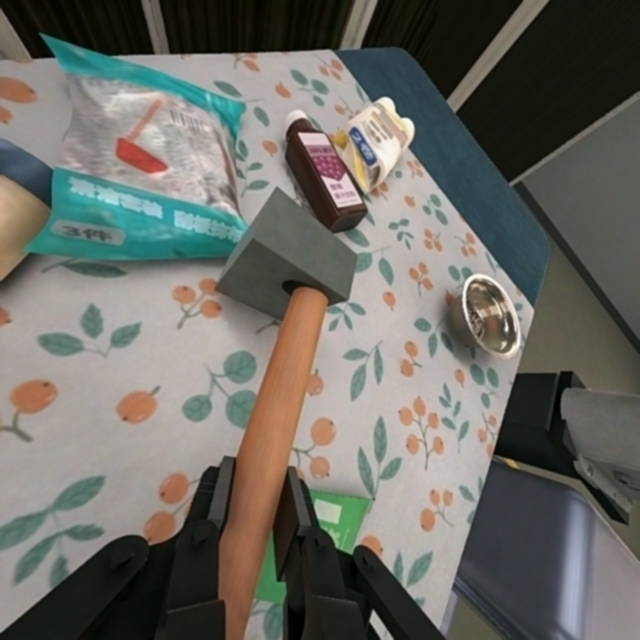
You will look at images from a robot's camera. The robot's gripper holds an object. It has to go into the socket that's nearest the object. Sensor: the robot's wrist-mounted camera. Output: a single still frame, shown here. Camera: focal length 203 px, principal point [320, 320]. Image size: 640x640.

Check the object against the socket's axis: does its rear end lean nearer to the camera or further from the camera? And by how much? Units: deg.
2° nearer

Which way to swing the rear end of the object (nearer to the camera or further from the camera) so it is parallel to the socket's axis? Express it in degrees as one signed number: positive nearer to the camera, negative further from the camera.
-2

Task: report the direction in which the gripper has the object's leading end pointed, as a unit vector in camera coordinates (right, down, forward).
[0.23, -0.89, 0.39]

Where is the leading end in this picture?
[311, 296]

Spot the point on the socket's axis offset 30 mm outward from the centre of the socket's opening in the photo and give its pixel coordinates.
[288, 328]

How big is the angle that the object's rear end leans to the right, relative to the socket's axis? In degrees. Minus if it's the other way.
-1

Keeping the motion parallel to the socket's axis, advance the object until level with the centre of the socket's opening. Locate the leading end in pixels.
[311, 294]

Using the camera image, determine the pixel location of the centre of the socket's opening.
[300, 291]

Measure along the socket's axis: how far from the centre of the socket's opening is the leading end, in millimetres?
2 mm
